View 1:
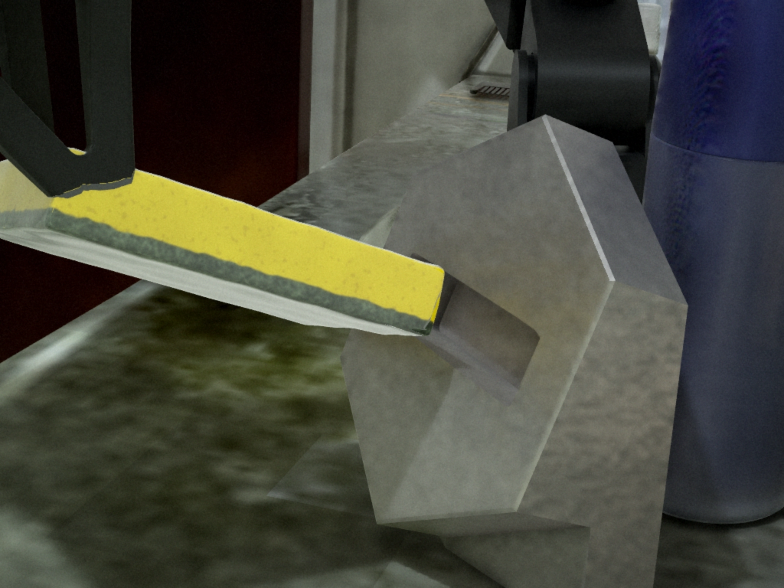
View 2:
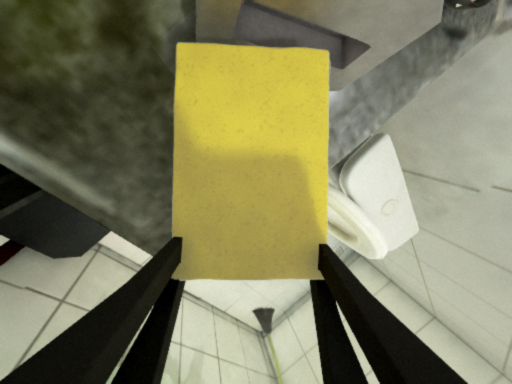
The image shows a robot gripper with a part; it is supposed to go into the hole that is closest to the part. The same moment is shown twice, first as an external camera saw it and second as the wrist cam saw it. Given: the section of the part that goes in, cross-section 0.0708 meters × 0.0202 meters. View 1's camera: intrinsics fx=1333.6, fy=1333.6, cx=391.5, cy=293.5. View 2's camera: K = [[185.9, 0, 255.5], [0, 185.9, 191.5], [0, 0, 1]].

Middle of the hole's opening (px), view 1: [457, 323]
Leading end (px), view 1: [373, 299]
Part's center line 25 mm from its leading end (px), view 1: [298, 277]
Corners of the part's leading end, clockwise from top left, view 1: [322, 264], [450, 267], [433, 340], [307, 326]
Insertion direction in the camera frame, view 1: [0.82, 0.24, 0.52]
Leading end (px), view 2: [253, 58]
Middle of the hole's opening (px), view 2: [303, 41]
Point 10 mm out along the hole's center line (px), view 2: [303, 60]
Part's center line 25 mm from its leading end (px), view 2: [252, 108]
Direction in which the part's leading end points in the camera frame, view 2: [0.02, -1.00, 0.01]
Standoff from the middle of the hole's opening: 12.1 mm
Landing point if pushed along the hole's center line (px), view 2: [253, 34]
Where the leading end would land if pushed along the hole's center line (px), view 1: [408, 309]
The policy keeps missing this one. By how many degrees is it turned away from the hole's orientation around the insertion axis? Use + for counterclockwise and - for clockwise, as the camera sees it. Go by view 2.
17.1°
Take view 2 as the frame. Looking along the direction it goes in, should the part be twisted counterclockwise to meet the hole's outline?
No.
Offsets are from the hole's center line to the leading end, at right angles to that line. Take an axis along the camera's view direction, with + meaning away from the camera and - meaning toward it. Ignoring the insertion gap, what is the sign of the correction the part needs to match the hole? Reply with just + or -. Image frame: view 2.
+
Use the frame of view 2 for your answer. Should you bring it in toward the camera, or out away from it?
Out away from it
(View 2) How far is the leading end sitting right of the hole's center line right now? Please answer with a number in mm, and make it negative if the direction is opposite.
-25.4
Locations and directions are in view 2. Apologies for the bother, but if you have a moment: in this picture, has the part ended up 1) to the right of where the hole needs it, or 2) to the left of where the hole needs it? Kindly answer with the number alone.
2
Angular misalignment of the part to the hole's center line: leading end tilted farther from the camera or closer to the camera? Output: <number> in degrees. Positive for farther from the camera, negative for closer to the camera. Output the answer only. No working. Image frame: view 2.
0.2
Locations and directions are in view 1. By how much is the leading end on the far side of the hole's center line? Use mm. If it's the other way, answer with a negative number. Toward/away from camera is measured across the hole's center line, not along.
26.3
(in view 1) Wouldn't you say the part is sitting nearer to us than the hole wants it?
No
